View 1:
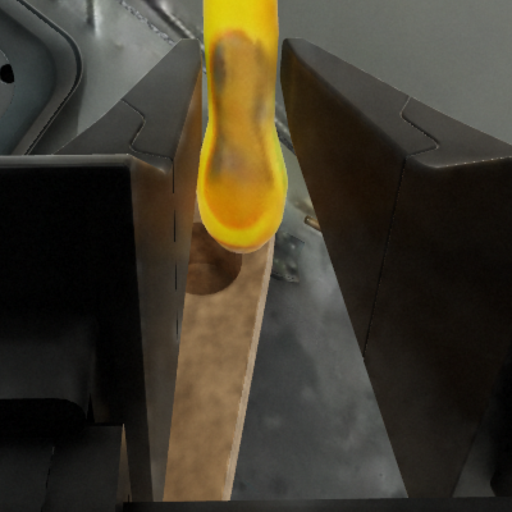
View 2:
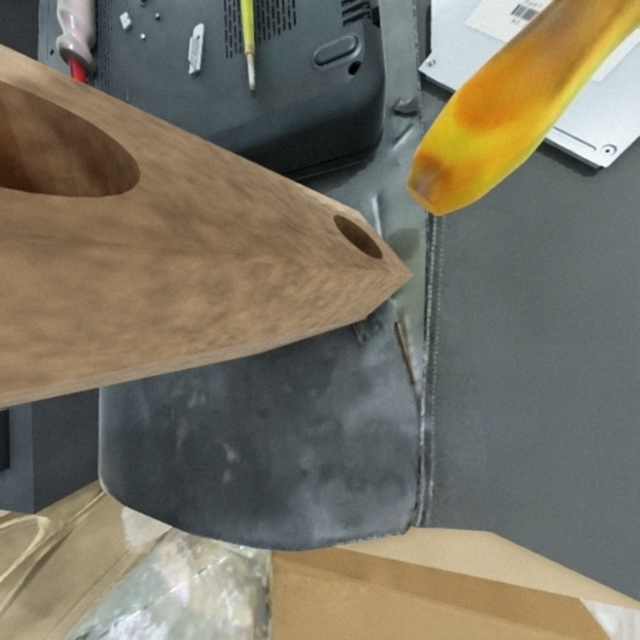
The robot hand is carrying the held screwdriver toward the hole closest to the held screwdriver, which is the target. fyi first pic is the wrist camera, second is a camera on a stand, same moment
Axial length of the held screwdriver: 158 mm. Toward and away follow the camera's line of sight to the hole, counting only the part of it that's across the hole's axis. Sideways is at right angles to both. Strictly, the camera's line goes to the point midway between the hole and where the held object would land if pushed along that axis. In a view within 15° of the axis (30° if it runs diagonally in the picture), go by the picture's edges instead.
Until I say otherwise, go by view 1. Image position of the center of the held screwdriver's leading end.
(240, 235)

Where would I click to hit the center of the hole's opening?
(200, 255)

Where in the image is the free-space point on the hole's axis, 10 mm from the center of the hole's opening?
(200, 232)

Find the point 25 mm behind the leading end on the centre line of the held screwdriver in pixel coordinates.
(242, 150)

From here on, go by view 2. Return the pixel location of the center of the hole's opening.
(359, 236)

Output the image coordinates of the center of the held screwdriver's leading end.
(421, 201)

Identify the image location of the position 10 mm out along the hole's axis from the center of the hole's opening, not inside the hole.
(378, 211)

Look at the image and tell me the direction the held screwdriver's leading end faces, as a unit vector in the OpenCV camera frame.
[-0.61, 0.62, 0.50]

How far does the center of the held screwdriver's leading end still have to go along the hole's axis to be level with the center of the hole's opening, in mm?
19.8 mm

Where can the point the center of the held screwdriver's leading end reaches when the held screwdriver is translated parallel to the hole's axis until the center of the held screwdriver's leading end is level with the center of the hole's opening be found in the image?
(370, 258)

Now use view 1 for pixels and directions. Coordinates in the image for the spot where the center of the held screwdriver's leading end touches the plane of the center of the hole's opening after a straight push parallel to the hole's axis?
(238, 284)

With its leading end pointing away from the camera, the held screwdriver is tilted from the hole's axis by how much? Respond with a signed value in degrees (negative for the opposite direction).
-8

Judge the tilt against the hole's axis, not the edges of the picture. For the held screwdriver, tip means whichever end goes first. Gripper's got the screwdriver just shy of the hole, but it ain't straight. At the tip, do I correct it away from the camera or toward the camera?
Away

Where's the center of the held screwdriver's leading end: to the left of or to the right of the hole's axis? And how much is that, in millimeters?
right, 10.3 mm

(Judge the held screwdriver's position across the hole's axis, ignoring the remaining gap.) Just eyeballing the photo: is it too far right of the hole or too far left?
It's too far right.

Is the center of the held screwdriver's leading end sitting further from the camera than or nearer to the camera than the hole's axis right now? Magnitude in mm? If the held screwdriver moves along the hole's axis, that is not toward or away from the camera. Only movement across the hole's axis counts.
nearer, 7.9 mm

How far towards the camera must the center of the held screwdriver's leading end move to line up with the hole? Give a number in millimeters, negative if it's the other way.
-7.9

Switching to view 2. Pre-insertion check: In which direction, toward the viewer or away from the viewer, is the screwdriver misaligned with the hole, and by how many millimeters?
Toward the viewer, 10.5 mm

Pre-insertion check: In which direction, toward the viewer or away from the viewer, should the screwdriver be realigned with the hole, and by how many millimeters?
Away from the viewer, 10.5 mm
